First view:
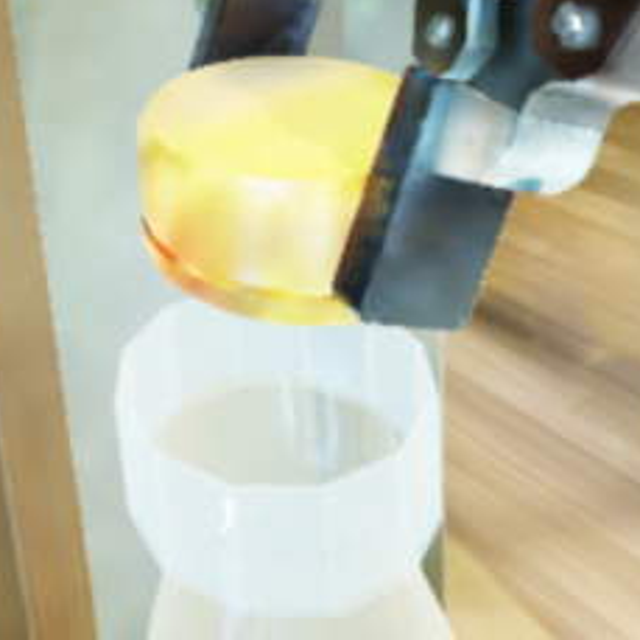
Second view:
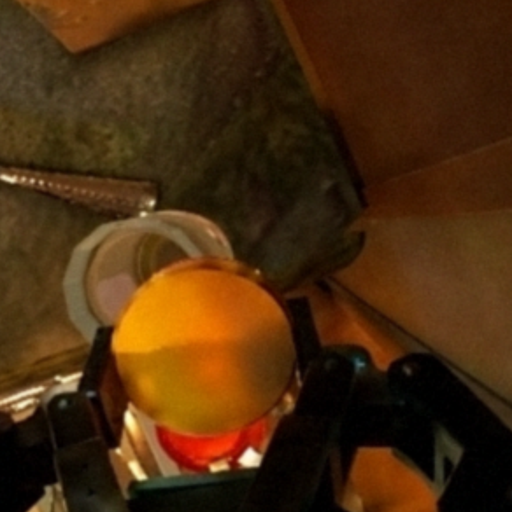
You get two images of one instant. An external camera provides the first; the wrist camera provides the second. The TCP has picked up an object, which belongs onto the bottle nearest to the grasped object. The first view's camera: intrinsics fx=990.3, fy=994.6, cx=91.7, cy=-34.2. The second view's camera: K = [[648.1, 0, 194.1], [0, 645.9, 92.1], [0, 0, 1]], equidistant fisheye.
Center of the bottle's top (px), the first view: [270, 371]
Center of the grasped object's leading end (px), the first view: [294, 235]
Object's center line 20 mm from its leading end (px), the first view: [291, 130]
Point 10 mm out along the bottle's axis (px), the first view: [266, 314]
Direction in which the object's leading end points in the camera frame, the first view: [0.08, 0.96, 0.26]
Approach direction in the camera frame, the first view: [0.11, 0.96, 0.27]
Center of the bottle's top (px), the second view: [133, 290]
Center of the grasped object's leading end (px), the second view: [207, 337]
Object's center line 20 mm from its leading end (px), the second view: [203, 352]
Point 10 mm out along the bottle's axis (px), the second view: [127, 293]
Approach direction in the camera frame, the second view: [0.09, 0.20, 0.98]
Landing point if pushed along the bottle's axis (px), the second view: [209, 334]
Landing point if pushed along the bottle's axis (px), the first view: [296, 266]
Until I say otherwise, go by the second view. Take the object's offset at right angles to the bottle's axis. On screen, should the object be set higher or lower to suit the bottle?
higher
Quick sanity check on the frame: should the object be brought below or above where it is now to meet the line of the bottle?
Above
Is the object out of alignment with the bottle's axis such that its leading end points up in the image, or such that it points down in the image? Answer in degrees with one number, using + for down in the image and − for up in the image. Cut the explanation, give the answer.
-2
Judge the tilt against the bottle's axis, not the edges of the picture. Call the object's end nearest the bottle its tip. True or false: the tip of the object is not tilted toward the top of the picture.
False
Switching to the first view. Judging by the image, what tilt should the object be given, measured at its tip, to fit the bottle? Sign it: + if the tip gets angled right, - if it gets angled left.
2°
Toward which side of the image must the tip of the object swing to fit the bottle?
Right
